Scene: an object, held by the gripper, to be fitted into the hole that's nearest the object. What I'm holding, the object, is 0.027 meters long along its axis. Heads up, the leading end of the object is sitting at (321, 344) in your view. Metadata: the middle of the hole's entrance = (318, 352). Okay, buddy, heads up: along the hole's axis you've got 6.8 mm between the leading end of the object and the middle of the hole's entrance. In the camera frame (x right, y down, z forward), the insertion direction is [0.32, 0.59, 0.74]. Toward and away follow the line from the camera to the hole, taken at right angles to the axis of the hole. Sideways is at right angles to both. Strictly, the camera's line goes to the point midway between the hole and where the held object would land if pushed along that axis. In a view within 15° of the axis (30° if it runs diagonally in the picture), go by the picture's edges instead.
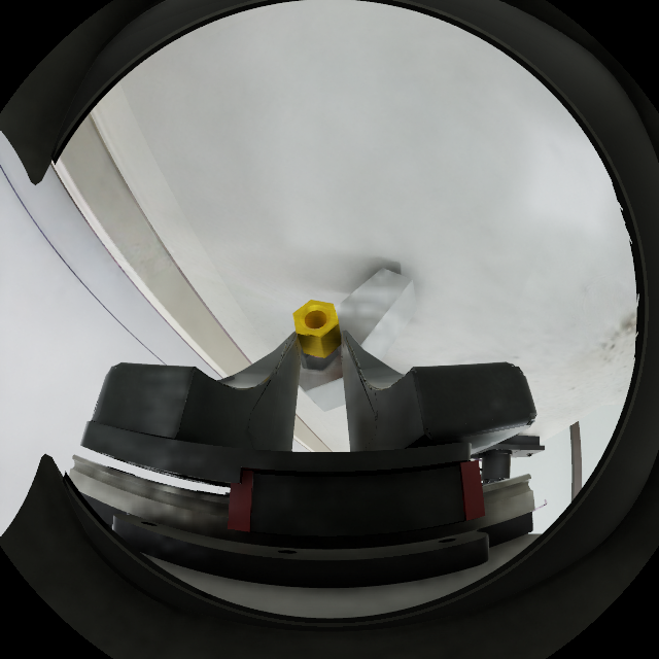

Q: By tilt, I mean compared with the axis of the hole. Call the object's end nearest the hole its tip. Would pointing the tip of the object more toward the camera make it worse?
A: No
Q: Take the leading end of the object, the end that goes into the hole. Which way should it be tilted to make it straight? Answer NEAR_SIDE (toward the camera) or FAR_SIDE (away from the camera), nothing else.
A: NEAR_SIDE
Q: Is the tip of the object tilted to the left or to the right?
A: The tip is tilted to the left.
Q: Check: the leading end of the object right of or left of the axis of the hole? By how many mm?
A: Right, 4.2 mm
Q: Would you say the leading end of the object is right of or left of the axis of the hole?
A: Right
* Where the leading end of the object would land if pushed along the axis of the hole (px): (325, 350)
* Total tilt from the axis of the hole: 14°
